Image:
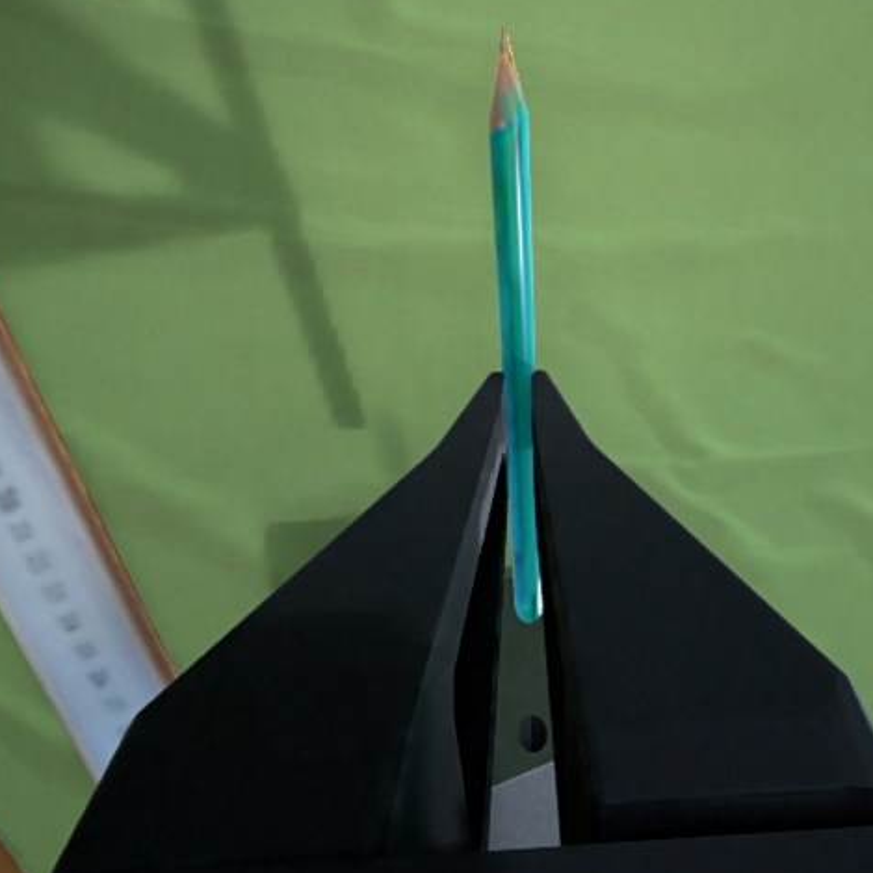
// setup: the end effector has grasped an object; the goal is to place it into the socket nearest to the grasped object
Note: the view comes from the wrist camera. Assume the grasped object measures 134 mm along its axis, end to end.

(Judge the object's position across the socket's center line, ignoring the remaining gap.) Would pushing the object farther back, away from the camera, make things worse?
Yes
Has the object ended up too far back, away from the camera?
Yes
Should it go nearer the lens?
Yes
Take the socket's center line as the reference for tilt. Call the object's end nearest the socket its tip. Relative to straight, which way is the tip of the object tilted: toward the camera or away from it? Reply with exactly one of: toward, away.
away
